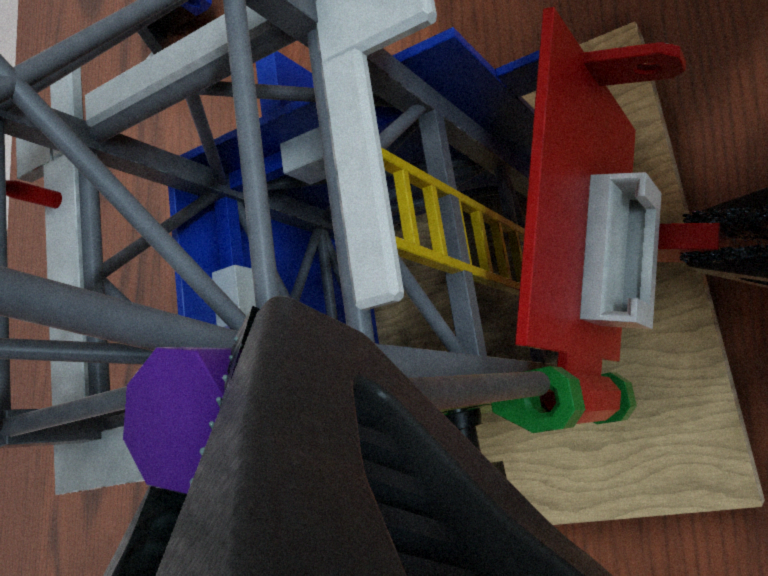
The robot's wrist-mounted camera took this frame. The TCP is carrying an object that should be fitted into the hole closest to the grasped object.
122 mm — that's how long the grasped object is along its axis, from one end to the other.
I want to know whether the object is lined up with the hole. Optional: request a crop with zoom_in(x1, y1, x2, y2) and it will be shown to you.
zoom_in(490, 320, 610, 440)
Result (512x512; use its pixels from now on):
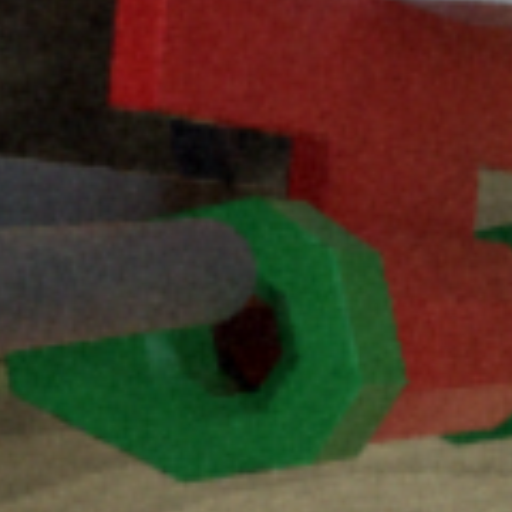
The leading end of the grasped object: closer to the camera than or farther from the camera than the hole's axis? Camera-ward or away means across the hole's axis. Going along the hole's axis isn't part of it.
Closer
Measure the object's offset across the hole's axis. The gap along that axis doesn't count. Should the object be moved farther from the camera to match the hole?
Yes
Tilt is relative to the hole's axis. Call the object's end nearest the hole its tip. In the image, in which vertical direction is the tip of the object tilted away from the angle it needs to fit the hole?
Up
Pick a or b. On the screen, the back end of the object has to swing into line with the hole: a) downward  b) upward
b
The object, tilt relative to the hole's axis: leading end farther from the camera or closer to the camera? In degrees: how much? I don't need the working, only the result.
0°
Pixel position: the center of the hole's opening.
(218, 340)
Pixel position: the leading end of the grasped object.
(239, 267)
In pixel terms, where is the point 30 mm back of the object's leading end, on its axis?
(45, 285)
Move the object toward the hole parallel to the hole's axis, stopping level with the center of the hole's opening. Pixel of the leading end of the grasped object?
(255, 267)
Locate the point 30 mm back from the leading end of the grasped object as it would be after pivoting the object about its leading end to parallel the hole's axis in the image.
(49, 259)
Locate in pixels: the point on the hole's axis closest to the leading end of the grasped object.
(202, 340)
